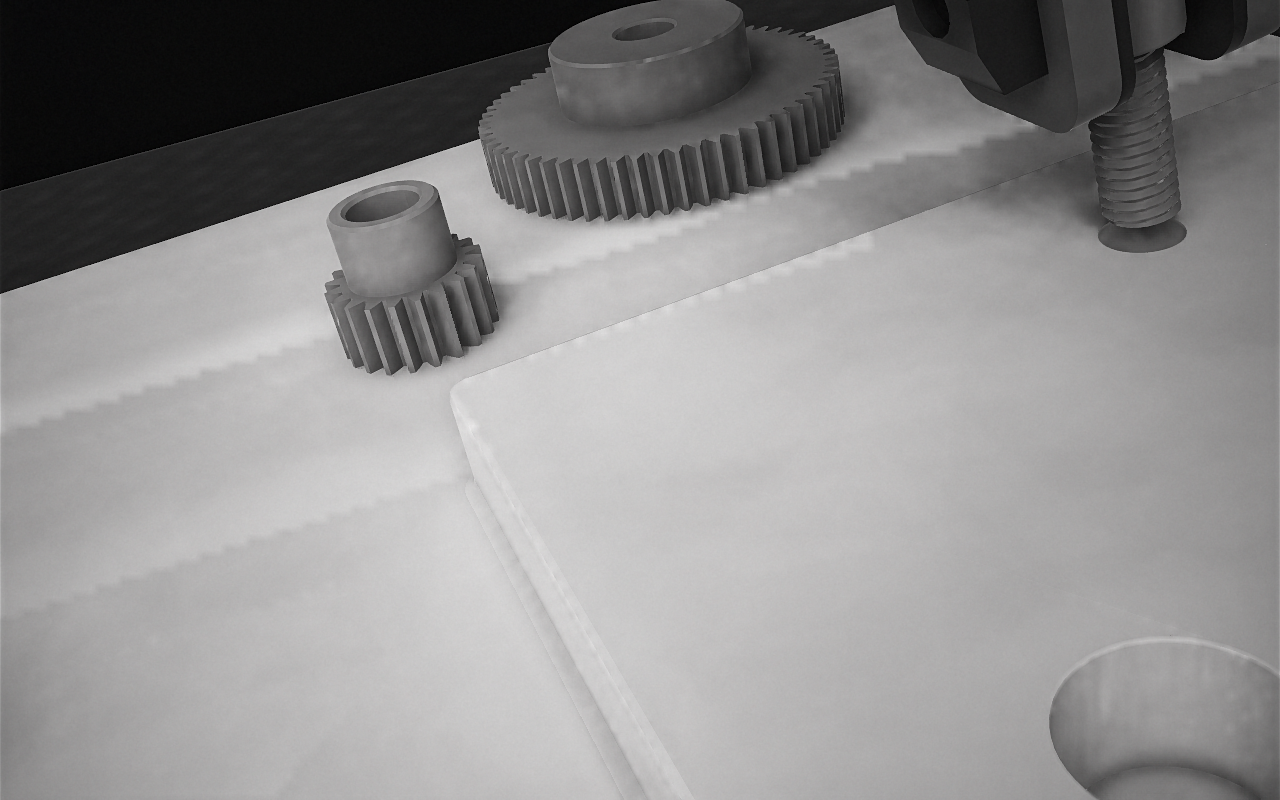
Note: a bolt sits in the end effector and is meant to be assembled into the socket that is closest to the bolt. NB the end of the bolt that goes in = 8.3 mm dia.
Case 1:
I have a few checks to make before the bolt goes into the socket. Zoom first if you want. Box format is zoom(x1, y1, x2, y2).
zoom(990, 50, 1210, 270)
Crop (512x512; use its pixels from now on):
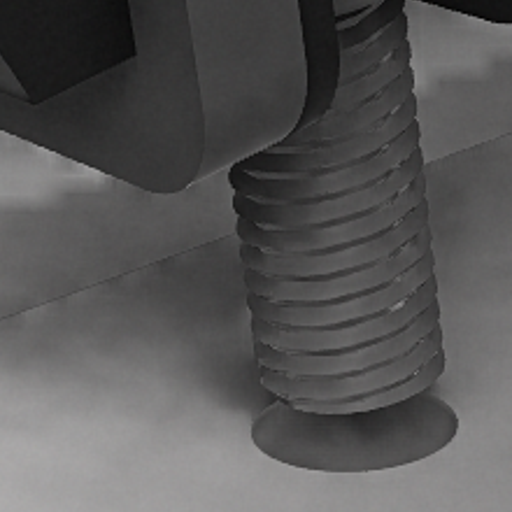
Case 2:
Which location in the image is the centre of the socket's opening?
x=353, y=424
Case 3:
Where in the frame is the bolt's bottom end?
x=351, y=371
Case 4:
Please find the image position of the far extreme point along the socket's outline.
x=353, y=382
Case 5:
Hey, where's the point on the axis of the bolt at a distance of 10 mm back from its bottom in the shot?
x=326, y=180
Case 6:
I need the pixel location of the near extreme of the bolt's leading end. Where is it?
x=351, y=416
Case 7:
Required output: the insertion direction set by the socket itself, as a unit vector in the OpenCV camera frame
[0.19, 0.83, 0.52]
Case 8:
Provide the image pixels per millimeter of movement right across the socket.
22.5
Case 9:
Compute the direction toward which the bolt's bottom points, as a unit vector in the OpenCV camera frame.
[0.31, 0.80, 0.52]
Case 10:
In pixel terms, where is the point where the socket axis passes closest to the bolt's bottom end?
x=353, y=375
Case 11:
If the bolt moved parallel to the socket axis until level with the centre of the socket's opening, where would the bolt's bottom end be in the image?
x=350, y=420
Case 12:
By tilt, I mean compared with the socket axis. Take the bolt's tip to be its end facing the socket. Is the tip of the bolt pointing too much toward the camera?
No
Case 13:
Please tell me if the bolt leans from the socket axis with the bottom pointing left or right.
right
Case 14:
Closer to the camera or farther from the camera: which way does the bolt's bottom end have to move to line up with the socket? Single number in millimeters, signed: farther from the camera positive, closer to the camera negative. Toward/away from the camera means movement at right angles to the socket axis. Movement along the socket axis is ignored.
0
